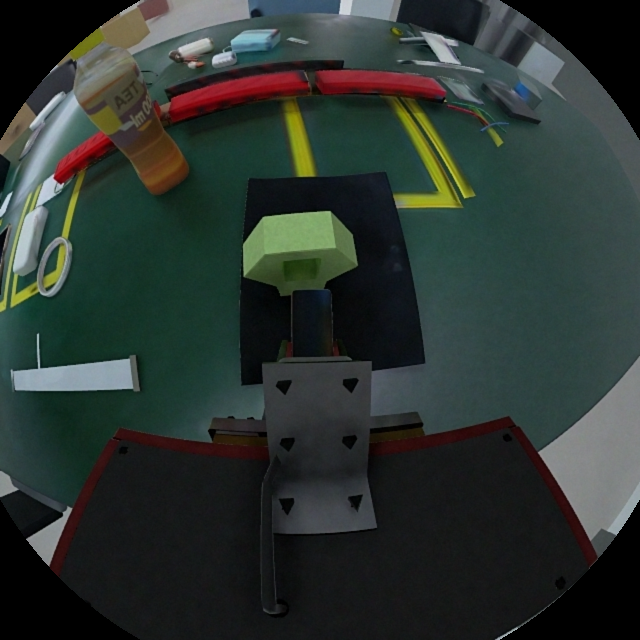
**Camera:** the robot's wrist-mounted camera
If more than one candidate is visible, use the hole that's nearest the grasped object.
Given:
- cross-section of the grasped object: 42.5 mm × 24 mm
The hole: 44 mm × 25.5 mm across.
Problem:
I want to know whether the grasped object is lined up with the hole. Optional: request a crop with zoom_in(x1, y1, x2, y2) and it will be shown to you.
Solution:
zoom_in(230, 240, 380, 390)
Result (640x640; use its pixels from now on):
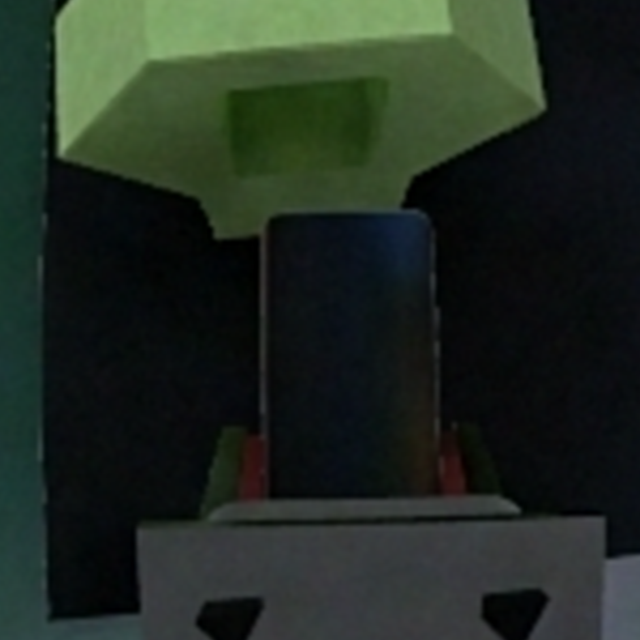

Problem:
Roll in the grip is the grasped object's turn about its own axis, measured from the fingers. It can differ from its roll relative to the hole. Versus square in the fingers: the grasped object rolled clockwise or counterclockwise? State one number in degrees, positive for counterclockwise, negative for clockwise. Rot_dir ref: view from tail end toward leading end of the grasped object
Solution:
-0.3

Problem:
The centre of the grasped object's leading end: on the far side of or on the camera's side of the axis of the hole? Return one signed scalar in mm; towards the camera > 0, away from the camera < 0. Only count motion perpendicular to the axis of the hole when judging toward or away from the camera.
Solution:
-0.4

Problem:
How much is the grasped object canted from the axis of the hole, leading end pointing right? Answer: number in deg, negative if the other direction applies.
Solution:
+5.1

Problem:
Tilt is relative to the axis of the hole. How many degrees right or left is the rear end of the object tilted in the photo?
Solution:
5.1° left.

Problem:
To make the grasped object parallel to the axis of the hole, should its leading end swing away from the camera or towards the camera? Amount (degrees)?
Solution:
Away, 0.2°
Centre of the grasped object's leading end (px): (345, 239)
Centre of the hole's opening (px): (303, 132)
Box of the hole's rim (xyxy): [211, 75, 391, 179]
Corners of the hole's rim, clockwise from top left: (211, 92), (391, 75), (375, 165), (234, 179)
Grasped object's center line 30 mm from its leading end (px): (349, 431)
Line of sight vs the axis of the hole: 71.4°
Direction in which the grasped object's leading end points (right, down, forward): [-0.02, -0.99, 0.12]
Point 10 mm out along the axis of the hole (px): (309, 192)
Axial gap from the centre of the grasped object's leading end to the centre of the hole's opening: 18.1 mm
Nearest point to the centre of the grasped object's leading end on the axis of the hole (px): (314, 242)
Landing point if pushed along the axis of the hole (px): (333, 130)
